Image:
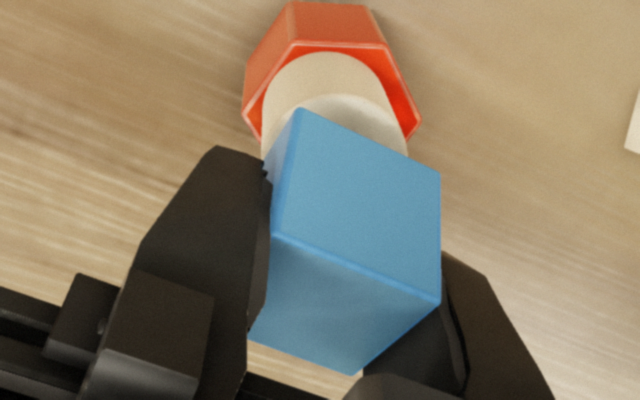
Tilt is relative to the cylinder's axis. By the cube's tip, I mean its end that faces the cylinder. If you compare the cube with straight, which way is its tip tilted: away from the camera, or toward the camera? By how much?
Toward the camera, 17 degrees
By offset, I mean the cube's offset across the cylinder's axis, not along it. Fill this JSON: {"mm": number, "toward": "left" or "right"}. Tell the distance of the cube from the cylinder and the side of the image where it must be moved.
{"mm": 0.9, "toward": "right"}
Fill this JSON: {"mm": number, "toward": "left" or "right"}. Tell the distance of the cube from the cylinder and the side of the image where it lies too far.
{"mm": 0.9, "toward": "left"}
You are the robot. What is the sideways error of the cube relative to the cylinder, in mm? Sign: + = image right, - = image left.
-0.9 mm
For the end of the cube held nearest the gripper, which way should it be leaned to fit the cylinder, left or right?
right
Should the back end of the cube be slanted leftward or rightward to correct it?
It should be slanted rightward.
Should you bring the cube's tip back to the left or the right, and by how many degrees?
The left, 13°
